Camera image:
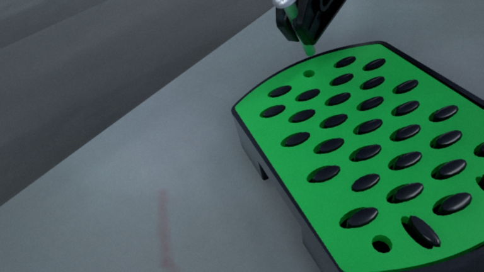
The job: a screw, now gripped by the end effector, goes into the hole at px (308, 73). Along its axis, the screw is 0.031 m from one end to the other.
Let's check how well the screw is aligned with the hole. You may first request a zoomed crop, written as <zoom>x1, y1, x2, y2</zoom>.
<zoom>250, 0, 390, 140</zoom>
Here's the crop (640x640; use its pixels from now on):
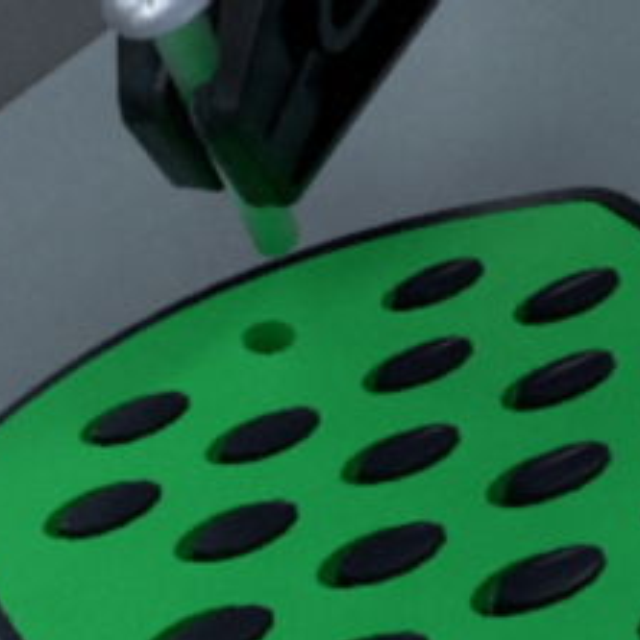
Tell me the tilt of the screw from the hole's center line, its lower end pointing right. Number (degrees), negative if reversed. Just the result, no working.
+13
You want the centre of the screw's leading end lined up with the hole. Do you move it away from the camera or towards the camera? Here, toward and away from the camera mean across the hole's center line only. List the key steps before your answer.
Lower end at (276, 237), hole at (268, 337)
Gap along the axis ≈ 4.2 mm
Pushed straight in, it lands at (278, 280)
Its miss has a component of 56.3 px away from the camera
Scale that way ≈ 7.42 px/mm
Offset = 56.3 / 7.42 = 7.6 mm
Answer: Towards
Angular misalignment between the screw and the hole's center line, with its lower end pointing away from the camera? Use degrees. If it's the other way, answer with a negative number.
+21
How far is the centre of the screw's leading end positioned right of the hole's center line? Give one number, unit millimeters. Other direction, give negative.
+1.0
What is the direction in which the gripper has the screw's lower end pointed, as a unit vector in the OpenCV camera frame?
[0.43, 0.33, 0.84]
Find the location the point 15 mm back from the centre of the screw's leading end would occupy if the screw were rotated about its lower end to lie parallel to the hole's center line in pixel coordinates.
(269, 64)
